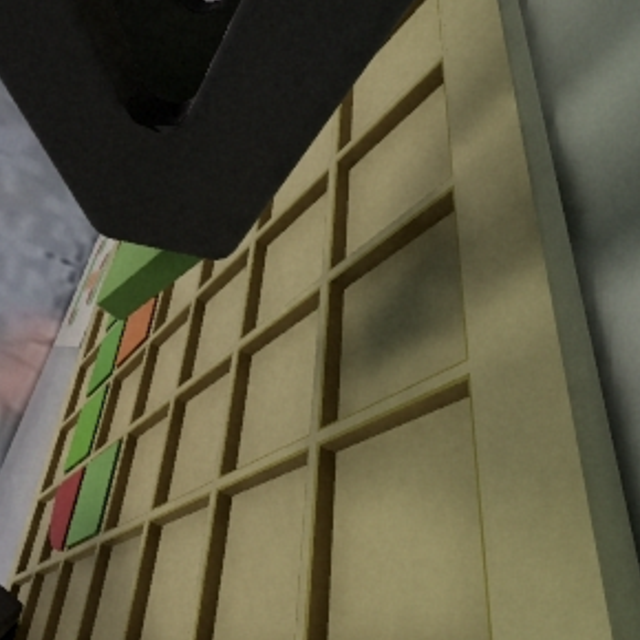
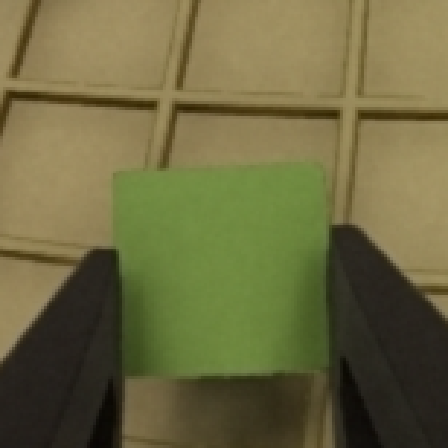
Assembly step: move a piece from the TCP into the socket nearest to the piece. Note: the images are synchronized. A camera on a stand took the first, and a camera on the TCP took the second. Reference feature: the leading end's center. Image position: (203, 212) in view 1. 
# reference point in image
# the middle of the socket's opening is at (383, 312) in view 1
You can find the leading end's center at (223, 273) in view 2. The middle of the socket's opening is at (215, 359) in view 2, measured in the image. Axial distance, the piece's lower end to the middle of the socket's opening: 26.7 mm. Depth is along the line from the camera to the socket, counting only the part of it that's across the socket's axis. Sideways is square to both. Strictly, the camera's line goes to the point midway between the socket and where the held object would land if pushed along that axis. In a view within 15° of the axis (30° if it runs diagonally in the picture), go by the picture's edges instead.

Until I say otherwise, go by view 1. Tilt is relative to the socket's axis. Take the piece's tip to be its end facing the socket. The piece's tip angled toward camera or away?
away

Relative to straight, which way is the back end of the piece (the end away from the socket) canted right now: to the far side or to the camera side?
Camera side
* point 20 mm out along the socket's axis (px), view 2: (188, 321)
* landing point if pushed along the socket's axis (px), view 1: (361, 300)

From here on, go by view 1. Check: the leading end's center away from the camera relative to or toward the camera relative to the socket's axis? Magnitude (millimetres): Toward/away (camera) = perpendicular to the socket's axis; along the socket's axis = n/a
away, 7 mm

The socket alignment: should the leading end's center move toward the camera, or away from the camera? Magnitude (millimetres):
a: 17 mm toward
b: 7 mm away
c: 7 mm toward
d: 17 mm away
c

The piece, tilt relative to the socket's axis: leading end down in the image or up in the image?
down

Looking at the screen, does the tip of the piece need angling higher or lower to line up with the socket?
Higher
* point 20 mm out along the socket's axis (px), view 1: (263, 245)
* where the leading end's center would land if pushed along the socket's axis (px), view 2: (254, 331)

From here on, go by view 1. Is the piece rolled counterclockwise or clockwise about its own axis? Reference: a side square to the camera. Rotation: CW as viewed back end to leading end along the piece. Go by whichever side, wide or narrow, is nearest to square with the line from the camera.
clockwise
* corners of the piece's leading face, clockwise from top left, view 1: (161, 211), (282, 104), (265, 213), (119, 325)

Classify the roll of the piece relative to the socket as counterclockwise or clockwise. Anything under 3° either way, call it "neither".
counterclockwise

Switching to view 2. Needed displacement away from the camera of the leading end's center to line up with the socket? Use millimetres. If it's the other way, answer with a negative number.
-1

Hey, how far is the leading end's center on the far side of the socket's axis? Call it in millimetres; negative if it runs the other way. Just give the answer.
1
